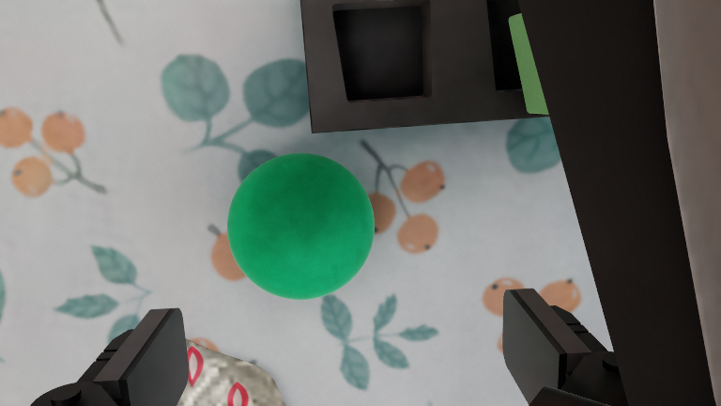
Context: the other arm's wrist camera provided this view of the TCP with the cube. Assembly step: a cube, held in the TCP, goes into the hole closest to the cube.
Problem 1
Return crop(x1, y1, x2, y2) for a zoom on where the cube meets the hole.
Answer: crop(460, 0, 680, 220)
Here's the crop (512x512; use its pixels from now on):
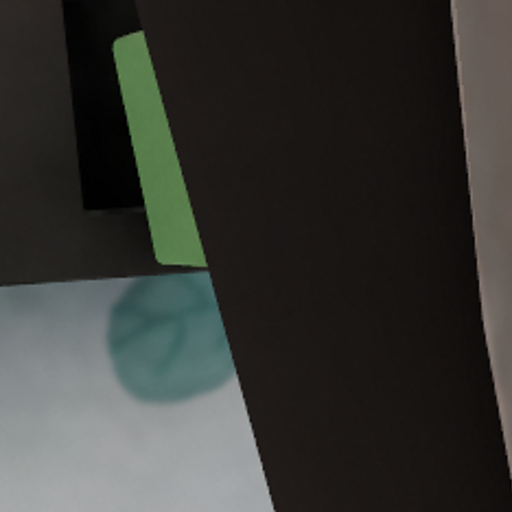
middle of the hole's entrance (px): (174, 96)
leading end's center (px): (230, 137)
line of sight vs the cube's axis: 26 deg
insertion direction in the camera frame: [-0.04, -0.23, 0.97]
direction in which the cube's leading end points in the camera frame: [-0.11, -0.18, 0.98]
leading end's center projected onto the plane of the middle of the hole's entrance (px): (212, 138)
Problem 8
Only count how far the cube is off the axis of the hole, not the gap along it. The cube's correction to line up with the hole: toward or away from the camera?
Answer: Toward
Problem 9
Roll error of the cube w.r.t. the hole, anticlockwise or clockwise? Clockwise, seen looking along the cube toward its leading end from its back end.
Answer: anticlockwise
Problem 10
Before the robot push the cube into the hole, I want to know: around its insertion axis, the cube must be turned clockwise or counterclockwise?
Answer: Clockwise
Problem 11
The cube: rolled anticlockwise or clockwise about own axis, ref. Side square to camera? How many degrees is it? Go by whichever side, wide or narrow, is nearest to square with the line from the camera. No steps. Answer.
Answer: 1 deg anticlockwise
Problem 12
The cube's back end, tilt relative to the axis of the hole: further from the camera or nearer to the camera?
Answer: further
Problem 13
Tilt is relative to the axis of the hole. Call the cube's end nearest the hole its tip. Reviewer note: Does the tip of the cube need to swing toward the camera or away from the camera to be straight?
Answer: The tip needs to swing 4° away from the camera.
